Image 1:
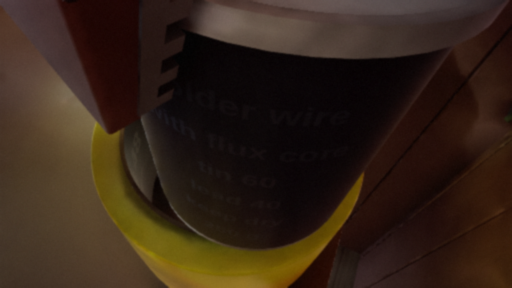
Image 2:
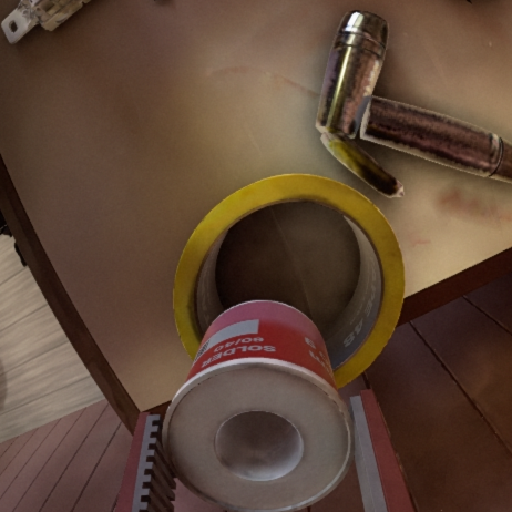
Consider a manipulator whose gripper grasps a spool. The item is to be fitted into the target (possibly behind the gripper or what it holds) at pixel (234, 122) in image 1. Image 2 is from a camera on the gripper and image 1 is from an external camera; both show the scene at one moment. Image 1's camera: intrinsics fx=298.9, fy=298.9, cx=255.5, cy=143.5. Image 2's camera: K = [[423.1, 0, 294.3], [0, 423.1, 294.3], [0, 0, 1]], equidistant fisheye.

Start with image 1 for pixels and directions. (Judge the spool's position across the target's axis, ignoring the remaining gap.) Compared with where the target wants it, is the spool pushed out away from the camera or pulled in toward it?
Pulled in
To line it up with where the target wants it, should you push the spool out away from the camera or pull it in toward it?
Push out
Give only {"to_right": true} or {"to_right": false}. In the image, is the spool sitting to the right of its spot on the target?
{"to_right": true}
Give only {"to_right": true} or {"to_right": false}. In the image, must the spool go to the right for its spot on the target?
{"to_right": false}
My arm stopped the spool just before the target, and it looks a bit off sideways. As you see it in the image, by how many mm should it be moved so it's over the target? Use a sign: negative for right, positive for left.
+7.2 mm
